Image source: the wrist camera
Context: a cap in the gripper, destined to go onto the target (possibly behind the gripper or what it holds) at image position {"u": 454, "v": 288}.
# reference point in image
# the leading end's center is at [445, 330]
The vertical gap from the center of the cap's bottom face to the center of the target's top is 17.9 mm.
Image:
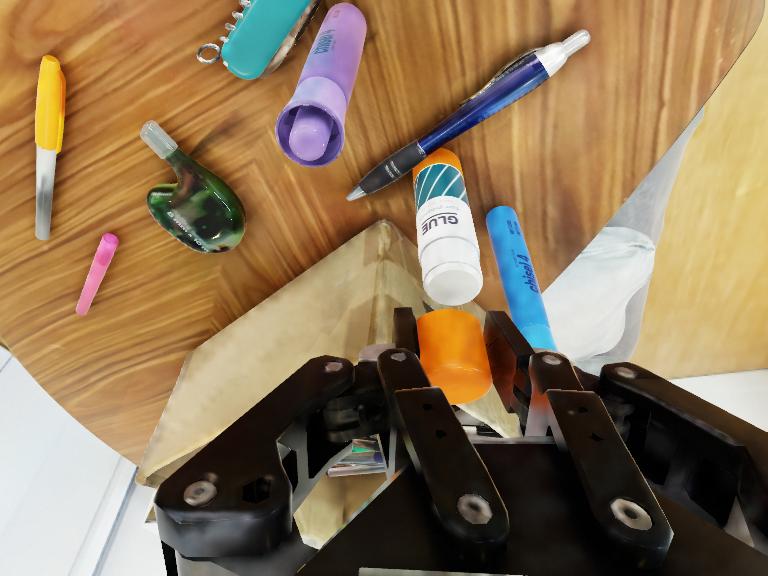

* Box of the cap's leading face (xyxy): [410, 308, 481, 350]
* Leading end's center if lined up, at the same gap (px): [458, 321]
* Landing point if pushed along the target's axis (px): [442, 298]
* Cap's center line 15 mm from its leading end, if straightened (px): [448, 362]
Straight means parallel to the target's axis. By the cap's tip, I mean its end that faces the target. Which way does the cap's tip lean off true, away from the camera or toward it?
Toward
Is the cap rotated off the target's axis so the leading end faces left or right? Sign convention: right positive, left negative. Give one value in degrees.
-1
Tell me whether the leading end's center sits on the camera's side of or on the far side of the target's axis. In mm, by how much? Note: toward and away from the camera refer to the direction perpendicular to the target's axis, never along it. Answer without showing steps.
5.0 mm to the far side
